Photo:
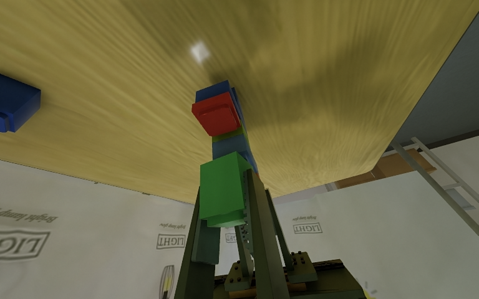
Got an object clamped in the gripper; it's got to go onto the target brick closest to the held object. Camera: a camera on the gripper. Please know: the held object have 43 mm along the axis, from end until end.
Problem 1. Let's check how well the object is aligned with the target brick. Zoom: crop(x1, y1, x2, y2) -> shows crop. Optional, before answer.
crop(110, 80, 280, 250)
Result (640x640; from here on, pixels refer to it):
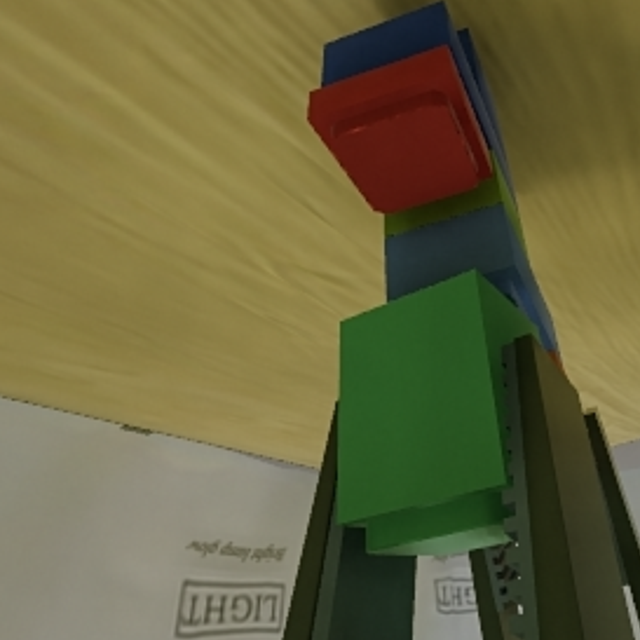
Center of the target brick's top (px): [409, 165]
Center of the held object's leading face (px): [445, 324]
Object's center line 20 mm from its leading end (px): [454, 412]
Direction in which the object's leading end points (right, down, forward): [-0.13, -0.83, 0.54]
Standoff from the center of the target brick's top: 29.9 mm
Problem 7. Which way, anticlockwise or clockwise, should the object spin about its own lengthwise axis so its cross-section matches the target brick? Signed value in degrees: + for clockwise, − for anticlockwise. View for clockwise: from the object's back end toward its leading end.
11
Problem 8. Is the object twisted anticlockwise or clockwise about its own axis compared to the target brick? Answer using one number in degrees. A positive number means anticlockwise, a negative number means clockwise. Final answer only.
11
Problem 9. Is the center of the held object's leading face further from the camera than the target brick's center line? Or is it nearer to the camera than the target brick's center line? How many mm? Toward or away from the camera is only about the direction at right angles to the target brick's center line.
19.5 mm further
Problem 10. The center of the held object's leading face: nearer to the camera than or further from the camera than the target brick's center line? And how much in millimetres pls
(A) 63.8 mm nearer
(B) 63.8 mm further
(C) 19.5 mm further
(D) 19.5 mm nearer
C
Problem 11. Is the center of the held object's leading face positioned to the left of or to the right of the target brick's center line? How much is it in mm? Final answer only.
5.0 mm right
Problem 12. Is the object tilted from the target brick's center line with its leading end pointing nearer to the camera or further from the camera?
Nearer
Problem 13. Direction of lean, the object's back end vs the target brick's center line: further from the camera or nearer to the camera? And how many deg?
2° further
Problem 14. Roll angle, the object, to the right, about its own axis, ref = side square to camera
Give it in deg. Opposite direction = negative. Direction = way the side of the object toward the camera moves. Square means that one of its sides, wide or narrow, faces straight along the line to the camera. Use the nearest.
-28
